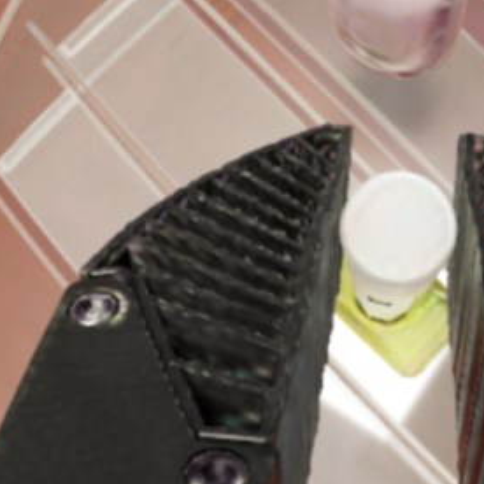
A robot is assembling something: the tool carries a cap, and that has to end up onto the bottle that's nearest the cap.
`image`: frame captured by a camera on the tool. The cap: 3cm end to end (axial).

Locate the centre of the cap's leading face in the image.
(394, 257)
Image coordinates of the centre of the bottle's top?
(385, 279)
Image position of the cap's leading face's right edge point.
(440, 257)
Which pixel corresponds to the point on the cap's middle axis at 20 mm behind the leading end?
(396, 238)
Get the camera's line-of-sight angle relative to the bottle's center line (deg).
5.6
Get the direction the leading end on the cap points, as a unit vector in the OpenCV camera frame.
[-0.05, 0.09, 1.00]
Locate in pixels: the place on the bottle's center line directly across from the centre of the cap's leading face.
(385, 278)
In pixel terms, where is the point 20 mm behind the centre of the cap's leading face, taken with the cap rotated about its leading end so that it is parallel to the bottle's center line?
(395, 239)
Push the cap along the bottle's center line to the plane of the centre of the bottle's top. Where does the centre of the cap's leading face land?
(393, 258)
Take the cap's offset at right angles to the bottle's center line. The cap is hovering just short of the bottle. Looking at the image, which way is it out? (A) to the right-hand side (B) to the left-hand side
A
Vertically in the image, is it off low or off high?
High
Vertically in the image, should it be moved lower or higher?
Lower
